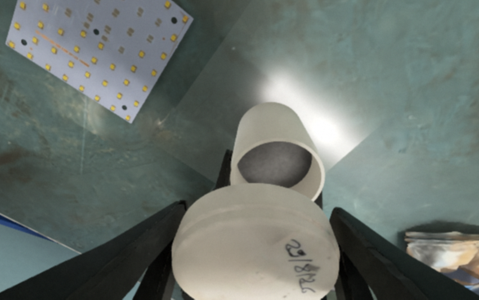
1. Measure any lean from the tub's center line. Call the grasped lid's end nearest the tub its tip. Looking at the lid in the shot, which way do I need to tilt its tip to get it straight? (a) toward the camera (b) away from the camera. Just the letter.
b
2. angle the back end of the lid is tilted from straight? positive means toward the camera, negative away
-5°
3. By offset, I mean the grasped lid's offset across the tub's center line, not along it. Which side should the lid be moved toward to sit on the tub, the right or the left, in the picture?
right
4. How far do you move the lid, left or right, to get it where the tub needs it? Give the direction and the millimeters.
12.8 mm right
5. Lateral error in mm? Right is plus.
-12.8 mm
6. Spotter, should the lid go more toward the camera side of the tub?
Yes
